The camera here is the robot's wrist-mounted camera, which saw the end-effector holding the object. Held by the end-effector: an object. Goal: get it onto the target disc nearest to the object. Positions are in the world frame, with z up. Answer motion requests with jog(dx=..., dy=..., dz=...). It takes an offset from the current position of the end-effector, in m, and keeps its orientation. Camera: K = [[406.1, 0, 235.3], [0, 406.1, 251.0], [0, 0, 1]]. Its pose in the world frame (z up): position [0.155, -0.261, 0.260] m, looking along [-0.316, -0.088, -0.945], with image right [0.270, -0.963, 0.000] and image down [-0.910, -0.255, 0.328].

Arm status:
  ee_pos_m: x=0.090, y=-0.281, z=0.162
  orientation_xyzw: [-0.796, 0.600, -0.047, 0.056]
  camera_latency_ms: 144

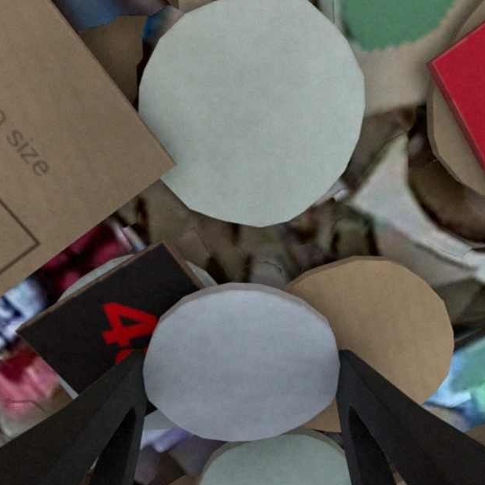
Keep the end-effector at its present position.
jog(dx=0.000, dy=0.000, dz=0.000)
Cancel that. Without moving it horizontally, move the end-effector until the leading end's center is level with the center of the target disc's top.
jog(dx=0.000, dy=0.000, dz=-0.003)
